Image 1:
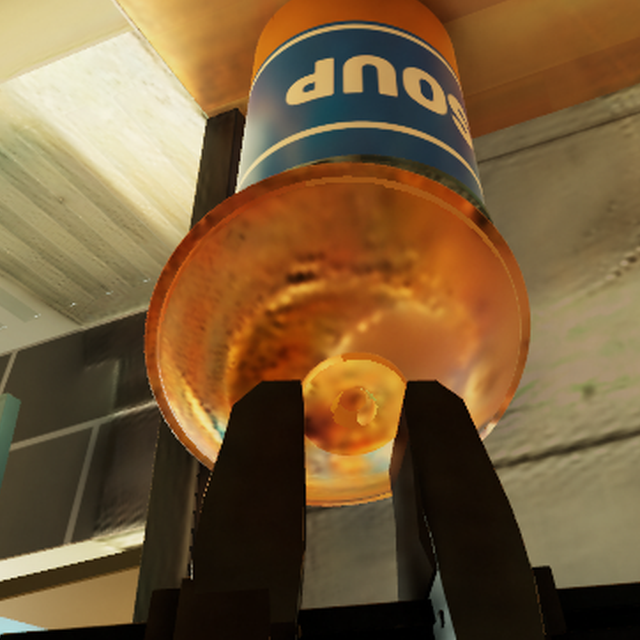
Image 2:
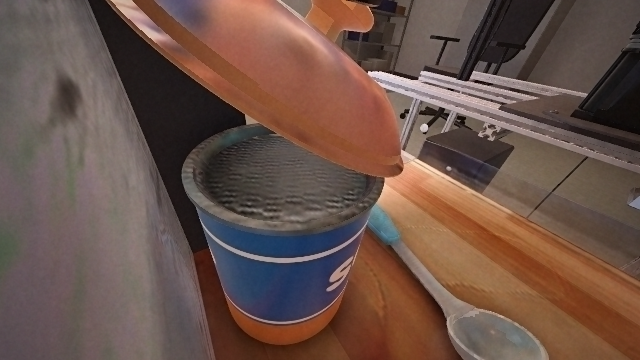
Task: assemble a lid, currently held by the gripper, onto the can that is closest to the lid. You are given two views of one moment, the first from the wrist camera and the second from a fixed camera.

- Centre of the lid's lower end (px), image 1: (347, 346)
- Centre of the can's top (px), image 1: (363, 261)
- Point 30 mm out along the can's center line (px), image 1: (366, 368)
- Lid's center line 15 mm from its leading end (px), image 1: (351, 383)
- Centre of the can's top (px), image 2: (290, 156)
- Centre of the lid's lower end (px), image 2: (293, 78)
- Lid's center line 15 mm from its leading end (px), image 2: (321, 28)
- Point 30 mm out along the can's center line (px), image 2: (292, 61)
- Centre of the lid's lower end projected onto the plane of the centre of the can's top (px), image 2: (291, 151)
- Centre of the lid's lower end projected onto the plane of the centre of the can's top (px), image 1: (346, 260)
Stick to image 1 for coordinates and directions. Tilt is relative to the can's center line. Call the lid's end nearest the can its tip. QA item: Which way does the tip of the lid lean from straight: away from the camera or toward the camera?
The tip leans 28° away from the camera.
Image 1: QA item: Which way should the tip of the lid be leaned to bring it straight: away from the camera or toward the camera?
The tip should be leaned 28° toward the camera.
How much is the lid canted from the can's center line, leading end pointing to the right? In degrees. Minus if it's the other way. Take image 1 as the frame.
-3
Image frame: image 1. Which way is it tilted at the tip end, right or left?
left
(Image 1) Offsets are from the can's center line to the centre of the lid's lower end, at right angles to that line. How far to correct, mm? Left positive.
-4.1 mm
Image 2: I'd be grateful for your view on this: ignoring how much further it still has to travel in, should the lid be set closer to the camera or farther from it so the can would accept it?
closer
